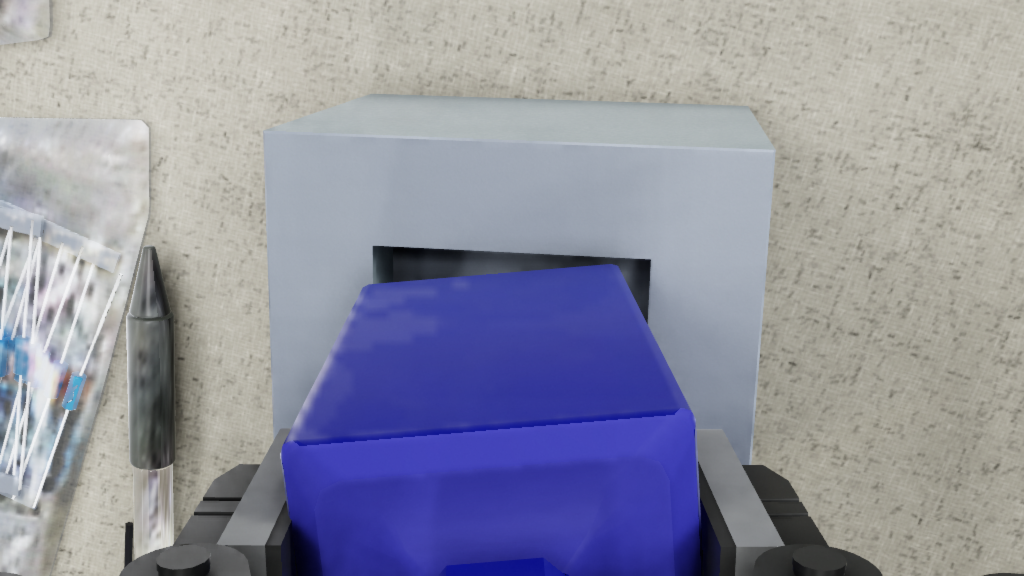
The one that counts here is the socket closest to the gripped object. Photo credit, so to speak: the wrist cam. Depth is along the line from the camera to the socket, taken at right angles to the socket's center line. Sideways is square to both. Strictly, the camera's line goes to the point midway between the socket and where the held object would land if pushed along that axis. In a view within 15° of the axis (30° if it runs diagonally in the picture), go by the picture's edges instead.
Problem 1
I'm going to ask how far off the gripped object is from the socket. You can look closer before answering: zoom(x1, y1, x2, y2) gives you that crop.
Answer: zoom(280, 76, 780, 576)
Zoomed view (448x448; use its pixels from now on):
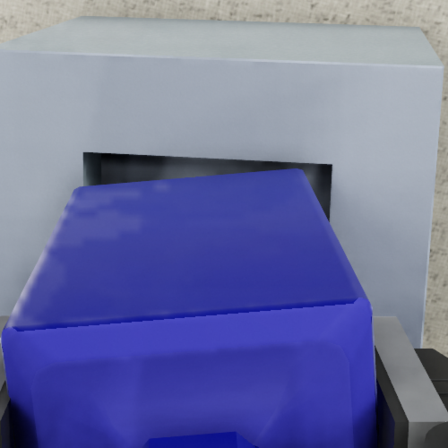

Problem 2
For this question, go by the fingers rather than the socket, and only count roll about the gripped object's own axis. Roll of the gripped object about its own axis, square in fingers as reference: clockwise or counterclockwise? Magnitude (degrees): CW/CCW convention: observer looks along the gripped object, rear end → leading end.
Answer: counterclockwise, 5 degrees

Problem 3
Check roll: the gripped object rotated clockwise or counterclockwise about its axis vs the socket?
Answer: counterclockwise

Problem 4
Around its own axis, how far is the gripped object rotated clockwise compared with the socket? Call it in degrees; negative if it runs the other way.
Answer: -6

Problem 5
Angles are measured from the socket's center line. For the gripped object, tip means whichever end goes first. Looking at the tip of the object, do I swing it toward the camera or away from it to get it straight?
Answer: Toward

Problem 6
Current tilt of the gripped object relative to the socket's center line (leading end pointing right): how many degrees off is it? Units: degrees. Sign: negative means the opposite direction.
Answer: -7
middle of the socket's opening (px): (203, 277)
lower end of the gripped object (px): (198, 287)
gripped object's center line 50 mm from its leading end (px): (199, 392)
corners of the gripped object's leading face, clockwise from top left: (72, 186), (304, 166), (318, 383), (97, 402)
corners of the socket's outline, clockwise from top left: (81, 150), (333, 162), (321, 399), (84, 381)
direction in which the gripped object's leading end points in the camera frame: [-0.01, -0.22, 0.98]
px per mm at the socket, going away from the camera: 4.7
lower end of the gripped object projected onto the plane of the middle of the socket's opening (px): (202, 276)
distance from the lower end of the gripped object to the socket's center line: 0.2 mm
